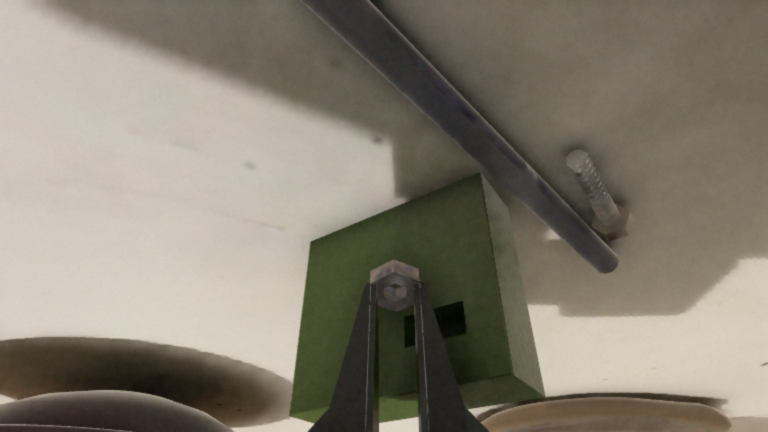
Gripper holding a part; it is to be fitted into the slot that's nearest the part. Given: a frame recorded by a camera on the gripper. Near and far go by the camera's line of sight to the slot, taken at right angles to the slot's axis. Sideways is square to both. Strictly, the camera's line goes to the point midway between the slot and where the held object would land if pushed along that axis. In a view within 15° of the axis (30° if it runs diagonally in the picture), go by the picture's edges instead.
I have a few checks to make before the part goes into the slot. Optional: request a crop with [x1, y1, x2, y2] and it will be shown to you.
[370, 230, 530, 390]
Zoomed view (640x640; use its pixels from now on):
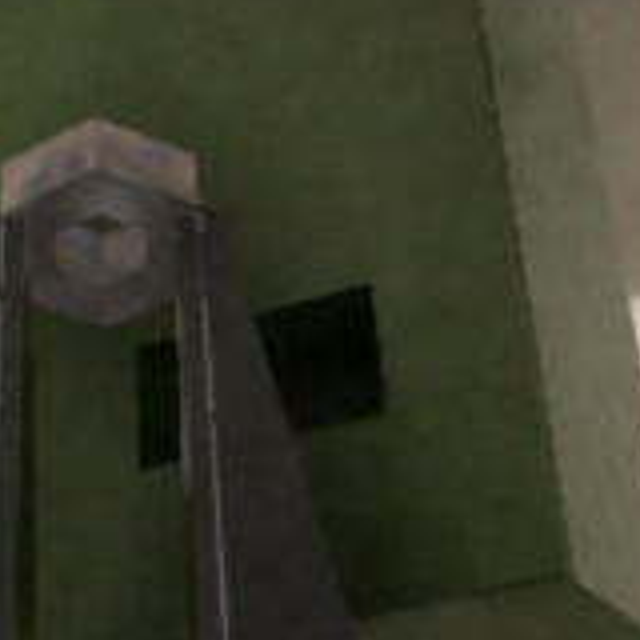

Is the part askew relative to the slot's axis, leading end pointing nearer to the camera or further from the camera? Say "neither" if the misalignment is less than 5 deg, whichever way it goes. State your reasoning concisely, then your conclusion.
Leading end at (152, 280)
10 mm back along its center line: (54, 173)
If it were straight, that would be at (53, 211)
The difference has a component of 24.1 px further from the camera
At about 13.32 px/mm, that's 24.1 / 13.32 = 1.8 mm
Its back end leans asin(1.8 / 10) = 10° that way, so its leading end points nearer to the camera
Final answer: nearer

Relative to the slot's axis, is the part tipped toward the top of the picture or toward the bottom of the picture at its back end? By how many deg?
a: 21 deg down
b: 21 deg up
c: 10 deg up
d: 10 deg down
c

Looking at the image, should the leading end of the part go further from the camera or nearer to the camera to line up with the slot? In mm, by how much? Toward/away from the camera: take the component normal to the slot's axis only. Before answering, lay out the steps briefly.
Leading end at (152, 280), slot at (253, 377)
Gap along the axis ≈ 9.7 mm
Pushed straight in, it lands at (237, 340)
Its miss has a component of 34.7 px further from the camera
Scale that way ≈ 13.67 px/mm
Offset = 34.7 / 13.67 = 2.5 mm
Final answer: 2.5 mm nearer

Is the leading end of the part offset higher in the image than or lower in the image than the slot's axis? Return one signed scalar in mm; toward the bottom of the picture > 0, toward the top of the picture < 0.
-1.3

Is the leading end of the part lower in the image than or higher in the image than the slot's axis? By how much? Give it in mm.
1.3 mm higher

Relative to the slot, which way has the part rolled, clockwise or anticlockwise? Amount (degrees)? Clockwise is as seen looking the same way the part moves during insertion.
10 deg anticlockwise

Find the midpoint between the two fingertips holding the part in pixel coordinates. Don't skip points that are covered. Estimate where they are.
(102, 194)

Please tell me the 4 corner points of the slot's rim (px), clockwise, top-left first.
(136, 347), (371, 282), (385, 412), (139, 471)

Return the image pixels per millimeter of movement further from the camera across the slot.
13.9

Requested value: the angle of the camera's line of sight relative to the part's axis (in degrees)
51

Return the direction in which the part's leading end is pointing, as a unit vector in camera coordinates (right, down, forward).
[0.56, 0.67, 0.48]
